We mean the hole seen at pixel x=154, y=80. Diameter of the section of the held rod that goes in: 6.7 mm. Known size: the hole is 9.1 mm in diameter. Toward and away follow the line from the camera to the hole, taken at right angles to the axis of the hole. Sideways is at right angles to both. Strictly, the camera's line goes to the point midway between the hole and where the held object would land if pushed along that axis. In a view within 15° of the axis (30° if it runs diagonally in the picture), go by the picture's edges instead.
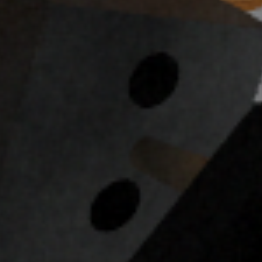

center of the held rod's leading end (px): (142, 152)
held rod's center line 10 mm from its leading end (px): (190, 173)
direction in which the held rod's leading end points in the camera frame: [-0.77, -0.18, 0.61]
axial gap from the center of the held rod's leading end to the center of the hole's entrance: 6 mm
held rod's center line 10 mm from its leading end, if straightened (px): (180, 186)
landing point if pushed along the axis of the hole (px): (120, 134)

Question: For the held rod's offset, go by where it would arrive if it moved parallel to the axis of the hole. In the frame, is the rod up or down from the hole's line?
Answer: It's down from the line in the frame.

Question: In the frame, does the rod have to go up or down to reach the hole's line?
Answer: It has to go up in the frame.

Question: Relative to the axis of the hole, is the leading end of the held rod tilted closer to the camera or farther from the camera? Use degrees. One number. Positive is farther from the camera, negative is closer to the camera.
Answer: -1

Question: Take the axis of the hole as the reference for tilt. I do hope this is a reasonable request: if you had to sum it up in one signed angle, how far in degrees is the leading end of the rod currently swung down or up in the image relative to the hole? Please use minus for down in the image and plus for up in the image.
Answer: -12°
